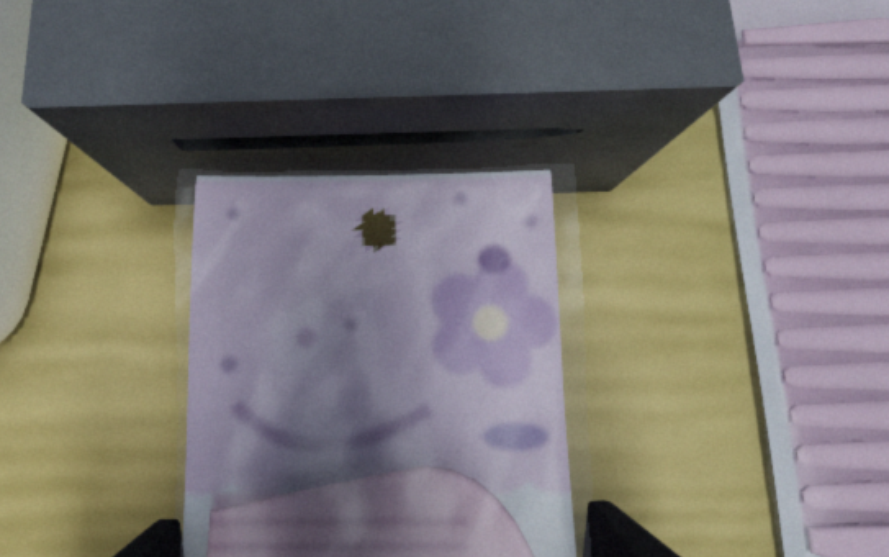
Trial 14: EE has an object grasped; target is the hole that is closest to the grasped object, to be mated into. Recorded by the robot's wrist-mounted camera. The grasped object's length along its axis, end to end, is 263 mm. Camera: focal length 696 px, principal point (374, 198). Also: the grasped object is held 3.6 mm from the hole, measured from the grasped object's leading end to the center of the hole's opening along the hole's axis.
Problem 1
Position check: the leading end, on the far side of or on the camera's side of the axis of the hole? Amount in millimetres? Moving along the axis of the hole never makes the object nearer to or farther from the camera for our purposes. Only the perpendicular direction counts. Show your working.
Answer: Leading end at (376, 165), hole at (378, 139)
Gap along the axis ≈ 3.6 mm
Pushed straight in, it lands at (376, 144)
Its miss has a component of 5.3 px away from the camera
Scale that way ≈ 2.05 px/mm
Offset = 5.3 / 2.05 = 2.6 mm
Final answer: 2.6 mm to the far side

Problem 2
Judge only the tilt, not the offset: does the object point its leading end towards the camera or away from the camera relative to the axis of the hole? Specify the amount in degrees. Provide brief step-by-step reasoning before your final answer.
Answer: If it were straight, the object would be seen about 72° from end-on
It's seen about 74° from end-on
Its tail end leans 74 - 72 = 2° away from the camera, so its leading end points towards the camera
Final answer: 2 degrees towards

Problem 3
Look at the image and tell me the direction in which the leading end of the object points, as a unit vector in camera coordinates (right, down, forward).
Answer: [-0.03, -0.97, 0.22]

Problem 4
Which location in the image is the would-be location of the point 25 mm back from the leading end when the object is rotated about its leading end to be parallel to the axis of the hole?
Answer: (381, 319)
